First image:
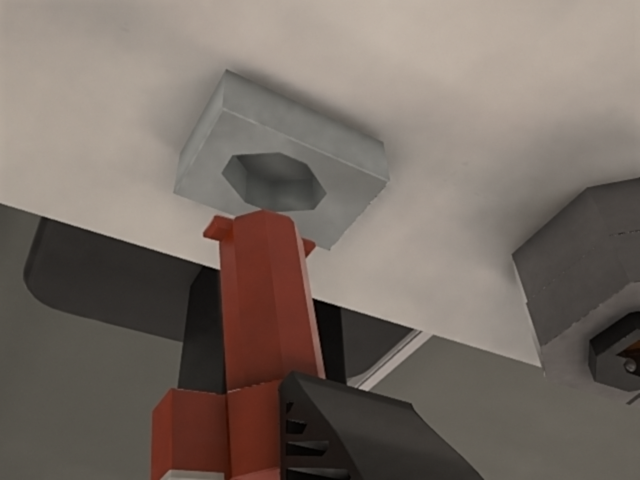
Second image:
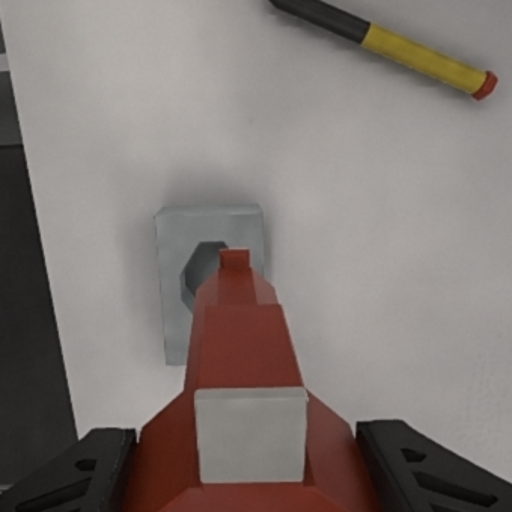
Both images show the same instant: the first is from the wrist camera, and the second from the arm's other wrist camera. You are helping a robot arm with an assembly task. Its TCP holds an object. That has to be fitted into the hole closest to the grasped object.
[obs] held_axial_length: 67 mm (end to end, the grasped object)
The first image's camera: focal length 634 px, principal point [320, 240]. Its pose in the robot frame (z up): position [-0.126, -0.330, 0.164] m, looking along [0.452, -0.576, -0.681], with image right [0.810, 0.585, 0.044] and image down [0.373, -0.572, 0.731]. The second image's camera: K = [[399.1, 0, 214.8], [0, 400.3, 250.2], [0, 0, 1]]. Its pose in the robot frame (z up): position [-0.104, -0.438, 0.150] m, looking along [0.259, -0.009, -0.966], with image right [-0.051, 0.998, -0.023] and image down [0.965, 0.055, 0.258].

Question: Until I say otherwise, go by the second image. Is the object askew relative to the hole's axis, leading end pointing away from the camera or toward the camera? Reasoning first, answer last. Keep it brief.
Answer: Leading end at [235, 297]
50 mm back along its center line: [245, 456]
If it were straight, that would be at [244, 424]
The difference has a component of 33.1 px away from the camera
At about 5.7 px/mm, that's 33.1 / 5.7 = 5.8 mm
Its rear end leans asin(5.8 / 50) = 7° that way, so its leading end points toward the camera
Final answer: Toward

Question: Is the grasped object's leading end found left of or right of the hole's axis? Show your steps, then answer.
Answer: Leading end at [235, 297], hole at [213, 286]
Gap along the axis ≈ 30.3 mm
Pushed straight in, it lands at [233, 264]
Its miss has a component of 19.4 px right
Scale that way ≈ 2.91 px/mm
Offset = 19.4 / 2.91 = 6.7 mm
Final answer: Right

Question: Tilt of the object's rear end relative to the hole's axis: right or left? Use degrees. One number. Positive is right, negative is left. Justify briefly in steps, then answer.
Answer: Leading end at [235, 297]
50 mm back along its center line: [245, 456]
If it were straight, that would be at [244, 424]
The difference has a component of 1.9 px right
At about 6.75 px/mm, that's 1.9 / 6.75 = 0.3 mm
Its rear end leans asin(0.3 / 50) = 0° that way
Final answer: 0

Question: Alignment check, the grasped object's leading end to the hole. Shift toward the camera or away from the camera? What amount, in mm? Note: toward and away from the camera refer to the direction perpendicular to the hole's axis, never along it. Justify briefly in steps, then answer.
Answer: The second image: leading end at [235, 297], hole at [213, 286]
The first image: leading end at [260, 233], hole at [275, 183]
Let g be the gap along the axis, d the offset away from the second image's camera, and s the offset to the right in the second image
s ≈ 6.6 mm
In the second image it looks 2.4 mm out along the axis: 0.34 g + 0.94 d - 0.07 s = 2.4
In the first image it looks 12.9 mm out along the axis: 0.67 g + 0.37 d - 0.64 s = 12.9
Solving: g = 29.8 mm, d = -7.7 mm
Final answer: Away, 7.7 mm
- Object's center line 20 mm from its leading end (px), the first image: [267, 296]
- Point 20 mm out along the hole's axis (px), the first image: [274, 231]
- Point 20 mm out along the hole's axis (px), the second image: [211, 309]
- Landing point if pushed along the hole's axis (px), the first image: [262, 158]

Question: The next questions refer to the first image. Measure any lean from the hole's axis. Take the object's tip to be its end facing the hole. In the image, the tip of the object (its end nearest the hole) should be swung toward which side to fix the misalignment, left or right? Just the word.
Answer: right

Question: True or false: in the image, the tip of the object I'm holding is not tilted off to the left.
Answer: False
